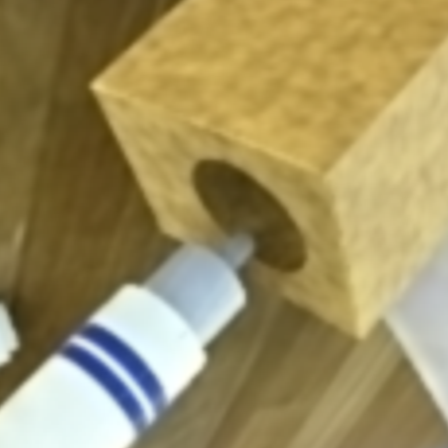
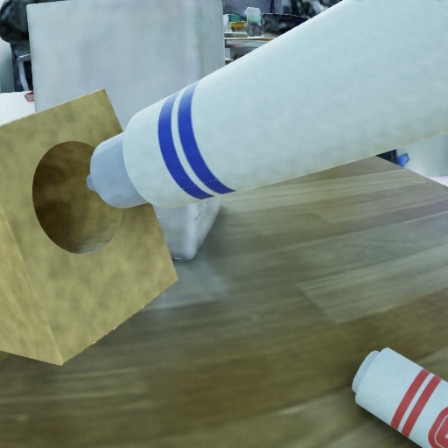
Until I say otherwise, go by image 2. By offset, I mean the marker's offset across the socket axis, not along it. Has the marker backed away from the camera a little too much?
Yes
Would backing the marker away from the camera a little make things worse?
Yes
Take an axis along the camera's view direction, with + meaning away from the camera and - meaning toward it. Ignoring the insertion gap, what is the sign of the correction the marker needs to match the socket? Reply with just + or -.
-
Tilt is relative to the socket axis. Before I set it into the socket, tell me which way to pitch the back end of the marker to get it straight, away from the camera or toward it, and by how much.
Away from the camera by 3°
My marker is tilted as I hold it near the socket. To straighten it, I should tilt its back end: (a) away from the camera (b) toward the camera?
a
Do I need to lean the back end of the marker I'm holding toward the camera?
No.
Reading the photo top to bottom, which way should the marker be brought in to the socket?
Toward the bottom
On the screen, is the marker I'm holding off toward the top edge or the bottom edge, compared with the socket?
top
